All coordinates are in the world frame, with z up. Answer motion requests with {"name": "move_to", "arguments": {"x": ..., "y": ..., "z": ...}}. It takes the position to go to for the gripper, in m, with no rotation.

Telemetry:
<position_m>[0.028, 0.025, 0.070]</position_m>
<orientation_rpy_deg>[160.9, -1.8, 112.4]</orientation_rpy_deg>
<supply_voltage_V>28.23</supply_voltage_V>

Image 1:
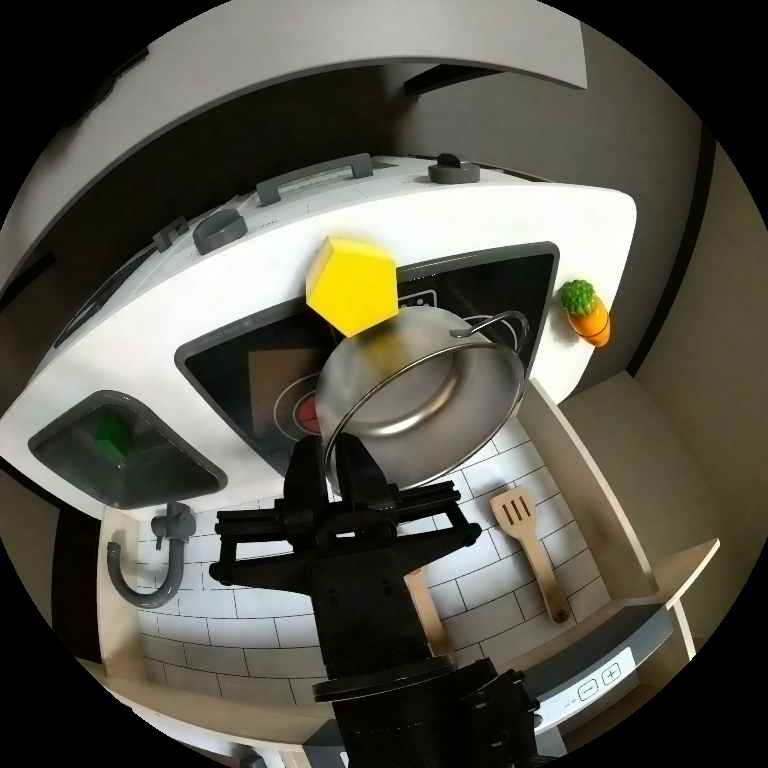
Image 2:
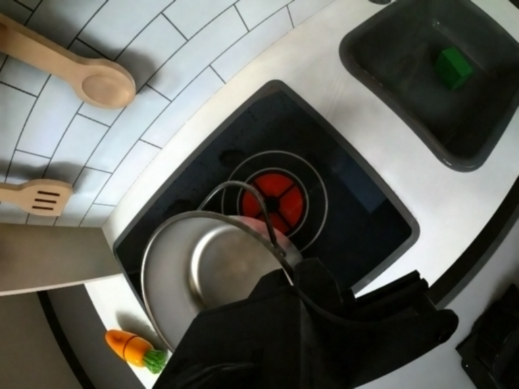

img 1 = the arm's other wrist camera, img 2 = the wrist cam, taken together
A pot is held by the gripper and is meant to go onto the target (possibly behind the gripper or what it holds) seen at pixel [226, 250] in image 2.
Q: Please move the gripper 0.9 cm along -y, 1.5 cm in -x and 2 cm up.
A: {"name": "move_to", "arguments": {"x": 0.013, "y": 0.016, "z": 0.090}}

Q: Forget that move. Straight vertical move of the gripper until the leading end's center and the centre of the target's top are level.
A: {"name": "move_to", "arguments": {"x": 0.028, "y": 0.025, "z": 0.052}}

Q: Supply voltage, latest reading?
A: 28.23 V
